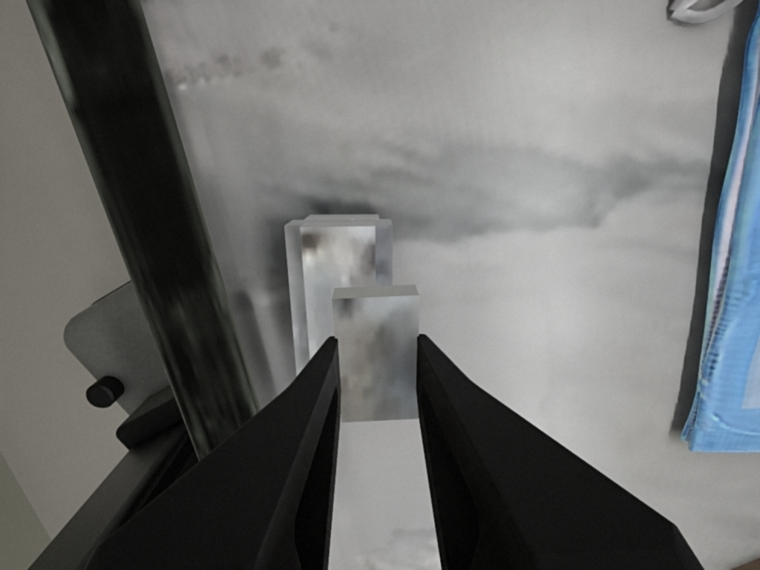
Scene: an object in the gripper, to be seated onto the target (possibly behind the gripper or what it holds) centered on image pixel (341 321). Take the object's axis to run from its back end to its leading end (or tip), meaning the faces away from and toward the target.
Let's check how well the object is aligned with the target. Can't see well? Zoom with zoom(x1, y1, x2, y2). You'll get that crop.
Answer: zoom(190, 60, 570, 440)
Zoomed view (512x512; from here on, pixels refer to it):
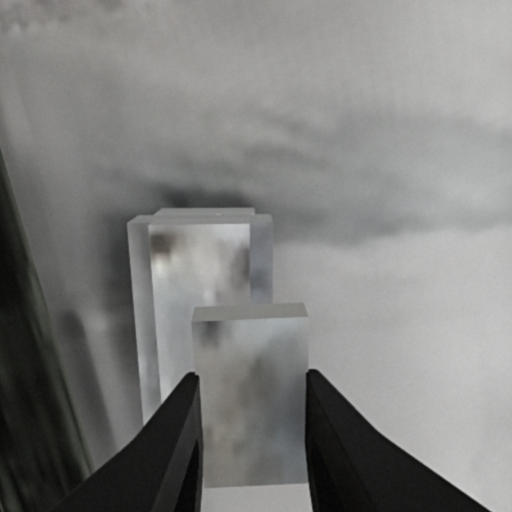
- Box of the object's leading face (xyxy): [194, 302, 303, 464]

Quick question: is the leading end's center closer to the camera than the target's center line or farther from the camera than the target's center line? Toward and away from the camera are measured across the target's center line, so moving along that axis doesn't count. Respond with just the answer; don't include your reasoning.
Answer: Closer

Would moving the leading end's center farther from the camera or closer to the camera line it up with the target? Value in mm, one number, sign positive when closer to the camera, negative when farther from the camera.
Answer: -6.7

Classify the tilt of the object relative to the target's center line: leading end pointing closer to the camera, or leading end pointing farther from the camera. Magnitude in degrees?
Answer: 2° closer
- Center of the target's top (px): (204, 351)
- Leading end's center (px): (252, 387)
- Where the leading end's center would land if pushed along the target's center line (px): (251, 335)

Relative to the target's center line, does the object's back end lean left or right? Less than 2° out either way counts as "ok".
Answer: ok
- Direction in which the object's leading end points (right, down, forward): [-0.03, -0.33, 0.94]

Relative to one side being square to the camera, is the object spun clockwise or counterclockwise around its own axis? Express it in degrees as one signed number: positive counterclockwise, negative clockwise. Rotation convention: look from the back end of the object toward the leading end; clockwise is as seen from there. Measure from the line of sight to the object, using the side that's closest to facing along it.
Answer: -1

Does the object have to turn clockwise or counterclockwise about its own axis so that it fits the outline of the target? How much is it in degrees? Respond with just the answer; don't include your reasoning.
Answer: 1° clockwise

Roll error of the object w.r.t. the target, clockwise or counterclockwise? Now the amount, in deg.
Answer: 1° counterclockwise
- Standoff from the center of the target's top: 34.2 mm
